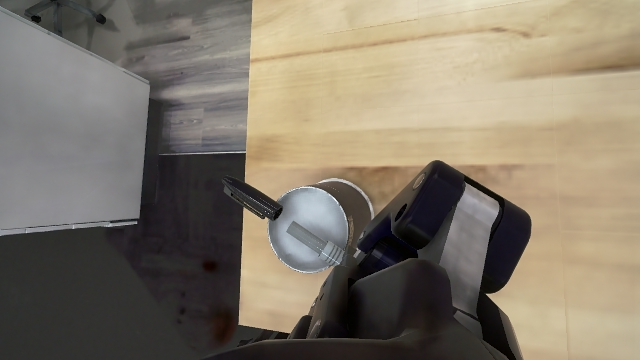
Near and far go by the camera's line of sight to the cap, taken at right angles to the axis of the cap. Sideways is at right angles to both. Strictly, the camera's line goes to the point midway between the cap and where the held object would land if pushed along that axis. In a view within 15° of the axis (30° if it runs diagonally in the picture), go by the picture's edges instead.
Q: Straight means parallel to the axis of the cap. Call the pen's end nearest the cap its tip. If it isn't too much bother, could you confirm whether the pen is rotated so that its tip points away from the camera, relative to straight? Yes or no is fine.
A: No
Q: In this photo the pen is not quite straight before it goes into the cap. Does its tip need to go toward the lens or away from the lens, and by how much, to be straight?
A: Away from the lens, 10°
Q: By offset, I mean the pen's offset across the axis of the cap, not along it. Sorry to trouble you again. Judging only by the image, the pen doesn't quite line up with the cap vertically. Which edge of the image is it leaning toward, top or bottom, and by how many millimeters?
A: Bottom, 3 mm
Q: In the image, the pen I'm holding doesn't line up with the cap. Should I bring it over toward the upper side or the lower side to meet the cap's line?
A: upper
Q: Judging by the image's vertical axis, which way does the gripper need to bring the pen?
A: Up
